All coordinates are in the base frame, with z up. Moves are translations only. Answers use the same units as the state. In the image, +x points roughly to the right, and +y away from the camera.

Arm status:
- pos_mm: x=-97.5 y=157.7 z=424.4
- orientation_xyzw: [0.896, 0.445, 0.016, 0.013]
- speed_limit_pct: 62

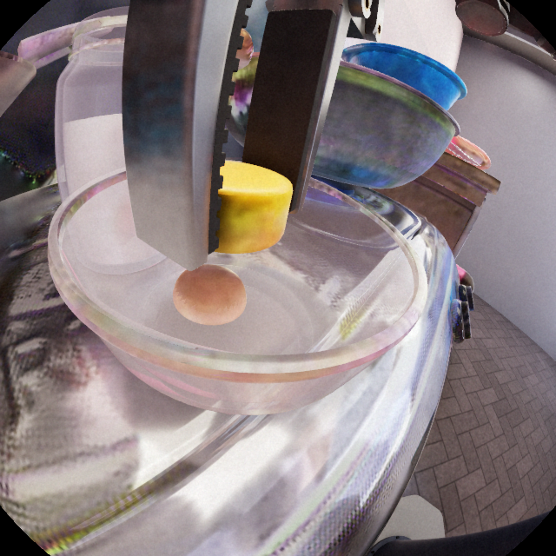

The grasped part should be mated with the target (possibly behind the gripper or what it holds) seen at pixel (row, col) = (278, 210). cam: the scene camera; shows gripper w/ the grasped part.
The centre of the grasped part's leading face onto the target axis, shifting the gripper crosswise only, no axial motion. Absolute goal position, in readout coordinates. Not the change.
x=-101.1 y=157.0 z=424.4
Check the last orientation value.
[0.896, 0.445, 0.016, 0.013]
